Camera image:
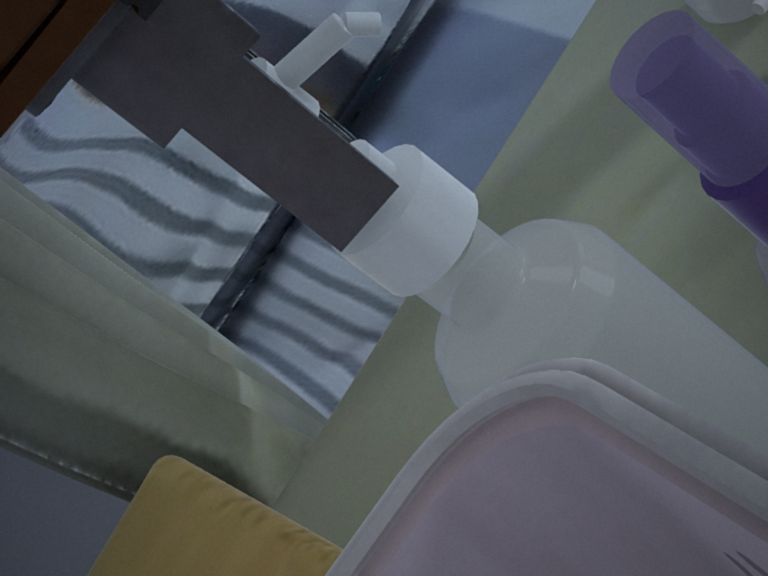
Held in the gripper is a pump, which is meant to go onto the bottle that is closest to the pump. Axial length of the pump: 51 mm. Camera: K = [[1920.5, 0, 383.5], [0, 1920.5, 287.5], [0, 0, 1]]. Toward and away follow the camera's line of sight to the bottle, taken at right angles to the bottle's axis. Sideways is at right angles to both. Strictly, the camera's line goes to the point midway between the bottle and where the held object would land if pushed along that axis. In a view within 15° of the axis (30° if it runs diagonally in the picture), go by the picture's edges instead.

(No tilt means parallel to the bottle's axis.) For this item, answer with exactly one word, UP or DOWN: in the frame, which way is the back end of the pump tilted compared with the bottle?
UP

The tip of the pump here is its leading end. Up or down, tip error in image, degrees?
Down 2°

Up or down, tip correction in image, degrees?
Up 2°
